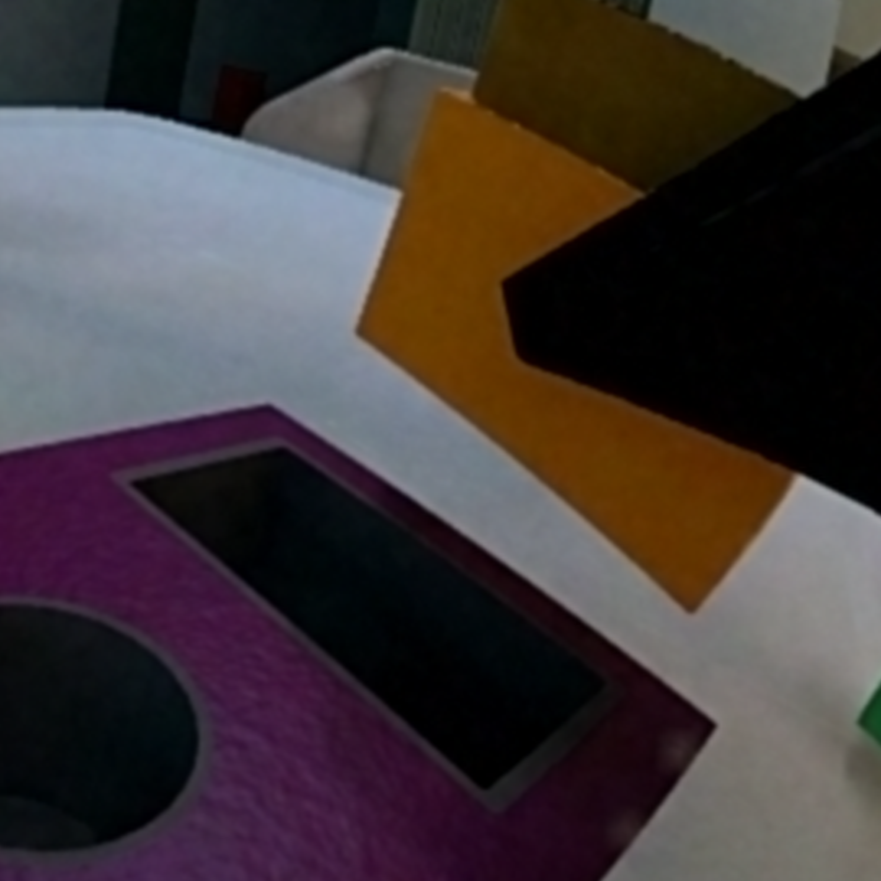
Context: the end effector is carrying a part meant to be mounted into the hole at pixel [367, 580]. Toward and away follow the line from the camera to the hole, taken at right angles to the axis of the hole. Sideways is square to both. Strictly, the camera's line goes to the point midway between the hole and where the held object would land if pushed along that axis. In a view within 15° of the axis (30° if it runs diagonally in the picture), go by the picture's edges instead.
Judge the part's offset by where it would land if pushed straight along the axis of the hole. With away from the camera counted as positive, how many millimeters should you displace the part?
-24.7 mm

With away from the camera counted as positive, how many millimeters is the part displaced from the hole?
24.7 mm

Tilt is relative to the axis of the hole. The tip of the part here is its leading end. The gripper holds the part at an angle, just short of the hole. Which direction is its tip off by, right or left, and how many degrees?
Left, 5.5 degrees

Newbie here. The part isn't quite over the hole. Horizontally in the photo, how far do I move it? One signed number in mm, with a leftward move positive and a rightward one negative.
+17.6 mm

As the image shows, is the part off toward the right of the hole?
Yes

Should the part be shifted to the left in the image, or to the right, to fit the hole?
It should be shifted to the left.

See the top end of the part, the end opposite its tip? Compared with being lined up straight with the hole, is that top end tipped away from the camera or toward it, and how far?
Toward the camera, 7.2 degrees.
